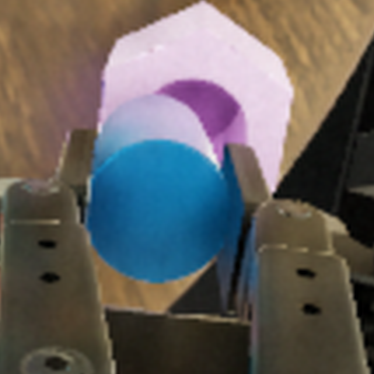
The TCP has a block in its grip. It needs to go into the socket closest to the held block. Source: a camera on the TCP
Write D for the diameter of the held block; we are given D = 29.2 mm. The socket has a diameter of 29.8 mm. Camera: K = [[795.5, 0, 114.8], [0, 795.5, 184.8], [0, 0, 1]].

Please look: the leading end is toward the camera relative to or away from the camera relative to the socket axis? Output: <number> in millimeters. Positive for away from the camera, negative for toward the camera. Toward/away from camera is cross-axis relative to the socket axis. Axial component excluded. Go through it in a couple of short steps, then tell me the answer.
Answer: Leading end at x=151, y=148, socket at x=191, y=133
Gap along the axis ≈ 3.1 mm
Pushed straight in, it lands at x=152, y=144
Its miss has a component of 15.3 px away from the camera
Scale that way ≈ 3.53 px/mm
Offset = 15.3 / 3.53 = 4.3 mm
Answer: 4.3
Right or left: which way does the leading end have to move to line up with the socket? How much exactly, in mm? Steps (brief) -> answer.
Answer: Leading end at x=151, y=148, socket at x=191, y=133
Gap along the axis ≈ 3.1 mm
Pushed straight in, it lands at x=152, y=144
Its miss has a component of 37.3 px left
Scale that way ≈ 3.72 px/mm
Offset = 37.3 / 3.72 = 10.0 mm
Answer: 10.0 mm right
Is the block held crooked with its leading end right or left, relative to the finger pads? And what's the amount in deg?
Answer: 0°
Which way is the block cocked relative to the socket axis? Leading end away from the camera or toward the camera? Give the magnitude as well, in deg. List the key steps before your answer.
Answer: If it were straight, the block would be seen about 20° from end-on
It's seen about 12° from end-on
Its rear end leans 20 - 12 = 8° toward the camera, so its leading end points away from the camera
Answer: 8° away
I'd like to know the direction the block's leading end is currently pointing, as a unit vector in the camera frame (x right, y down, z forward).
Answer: [0.03, -0.26, 0.97]
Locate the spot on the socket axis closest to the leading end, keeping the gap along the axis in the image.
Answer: x=191, y=136
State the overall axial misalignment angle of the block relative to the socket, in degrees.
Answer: 8
